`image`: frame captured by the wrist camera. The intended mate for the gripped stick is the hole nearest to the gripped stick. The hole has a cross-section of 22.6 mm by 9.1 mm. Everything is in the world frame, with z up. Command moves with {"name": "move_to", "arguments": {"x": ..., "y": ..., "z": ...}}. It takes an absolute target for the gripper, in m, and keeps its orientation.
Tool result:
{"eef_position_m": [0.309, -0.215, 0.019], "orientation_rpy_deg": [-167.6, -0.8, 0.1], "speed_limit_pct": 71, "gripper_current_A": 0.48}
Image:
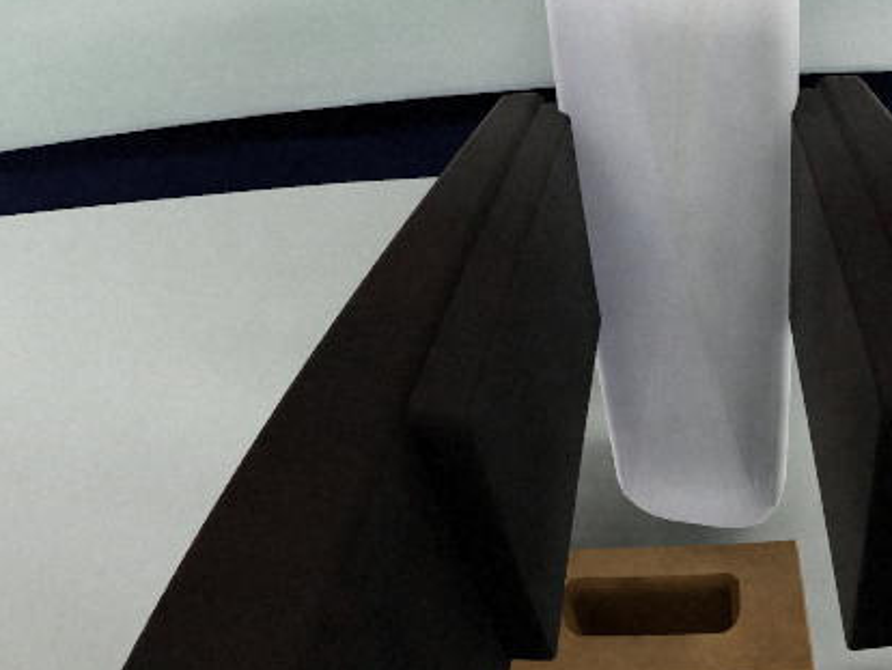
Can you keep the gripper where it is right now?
{"name": "move_to", "arguments": {"x": 0.309, "y": -0.215, "z": 0.019}}
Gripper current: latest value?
0.48 A
